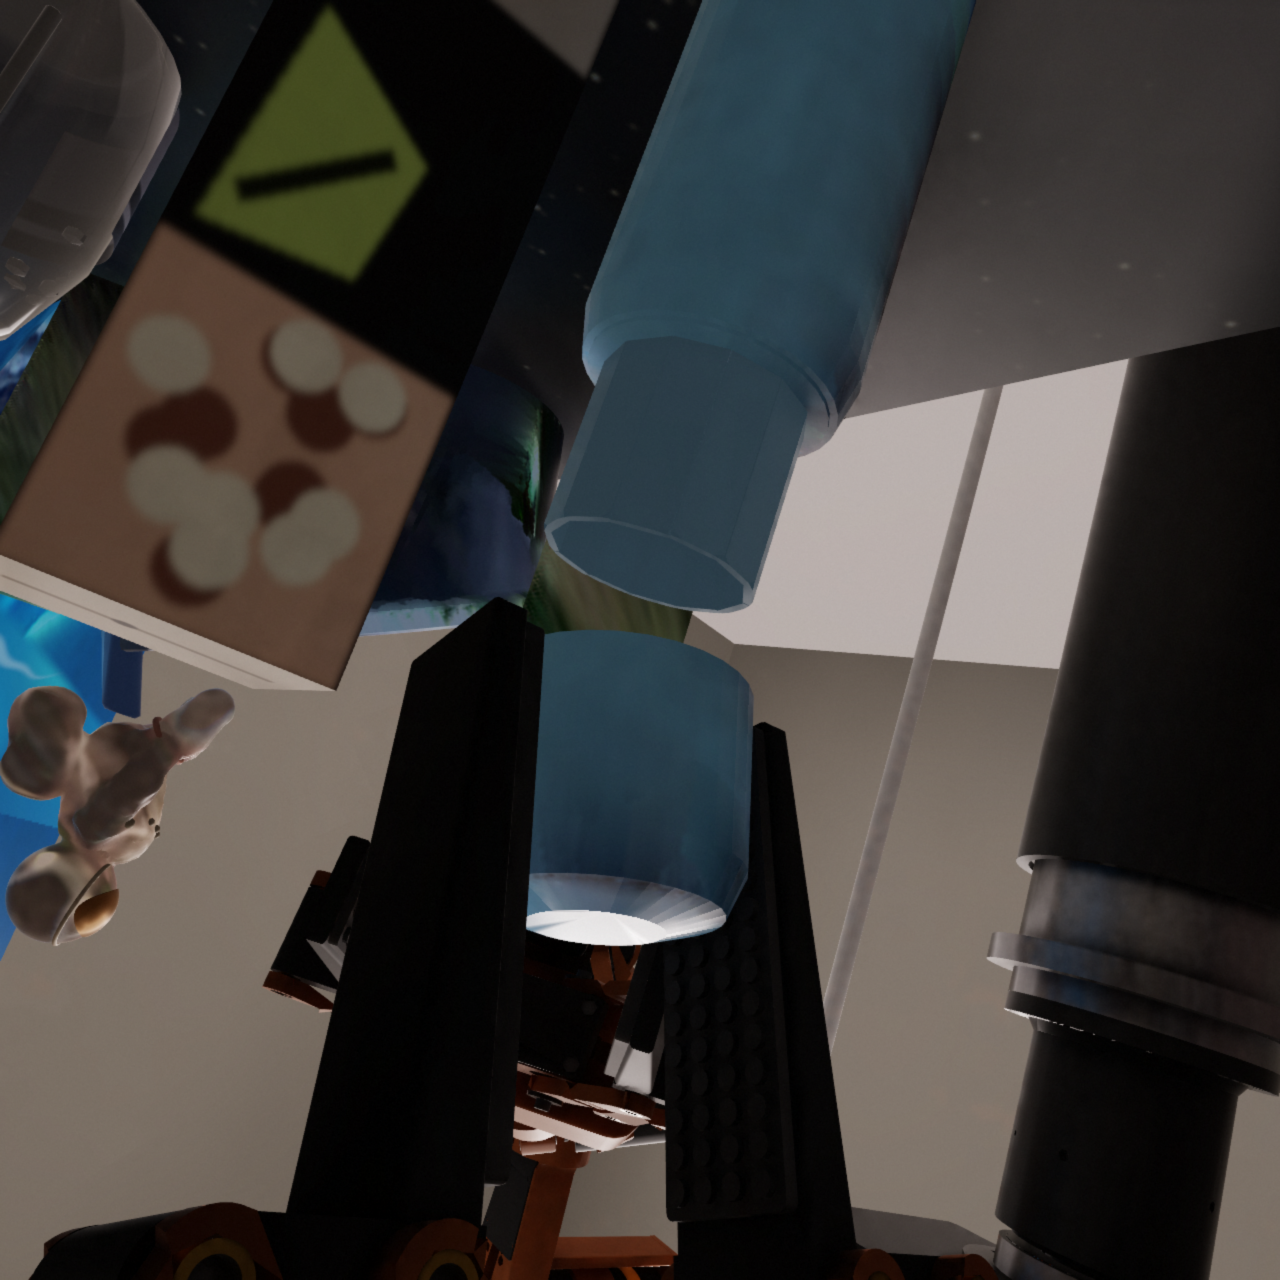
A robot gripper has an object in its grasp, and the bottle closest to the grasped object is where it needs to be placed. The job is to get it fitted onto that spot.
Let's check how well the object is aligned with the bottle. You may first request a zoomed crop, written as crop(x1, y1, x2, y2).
crop(330, 420, 910, 1000)
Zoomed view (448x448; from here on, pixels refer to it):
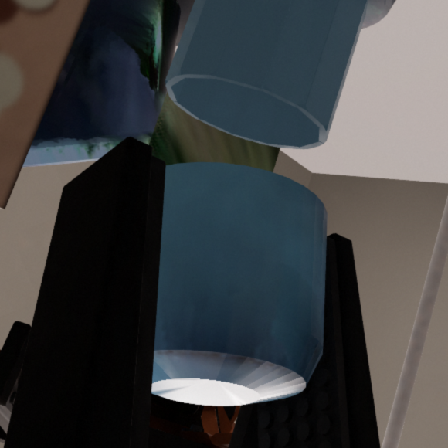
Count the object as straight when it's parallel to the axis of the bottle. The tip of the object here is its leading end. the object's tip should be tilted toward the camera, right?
yes
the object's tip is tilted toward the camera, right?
no
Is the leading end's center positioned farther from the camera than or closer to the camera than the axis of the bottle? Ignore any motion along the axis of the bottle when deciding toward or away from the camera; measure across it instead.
closer
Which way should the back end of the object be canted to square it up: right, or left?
It should be canted left.
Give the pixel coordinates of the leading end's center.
[221, 214]
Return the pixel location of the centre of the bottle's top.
[245, 114]
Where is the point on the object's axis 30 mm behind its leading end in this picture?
[206, 377]
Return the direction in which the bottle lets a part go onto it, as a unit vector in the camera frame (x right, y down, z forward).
[0.31, -0.92, 0.25]
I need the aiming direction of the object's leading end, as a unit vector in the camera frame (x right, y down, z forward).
[0.07, -0.87, 0.48]
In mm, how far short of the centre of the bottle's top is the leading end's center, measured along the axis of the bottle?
20.2 mm
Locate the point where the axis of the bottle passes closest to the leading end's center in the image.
[212, 212]
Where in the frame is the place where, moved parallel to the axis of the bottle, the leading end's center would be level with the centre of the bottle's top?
[254, 114]
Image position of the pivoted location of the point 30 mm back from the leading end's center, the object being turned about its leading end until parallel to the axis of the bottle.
[167, 375]
